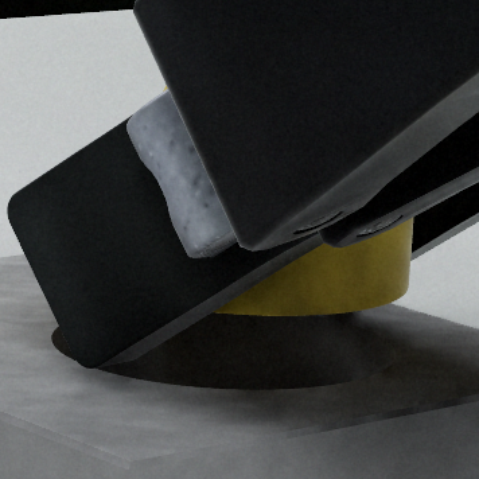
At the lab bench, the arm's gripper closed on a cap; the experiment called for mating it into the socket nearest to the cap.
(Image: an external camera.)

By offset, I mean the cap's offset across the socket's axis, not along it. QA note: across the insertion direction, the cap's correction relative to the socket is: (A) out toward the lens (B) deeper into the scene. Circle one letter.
B
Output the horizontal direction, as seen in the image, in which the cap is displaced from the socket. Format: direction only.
right
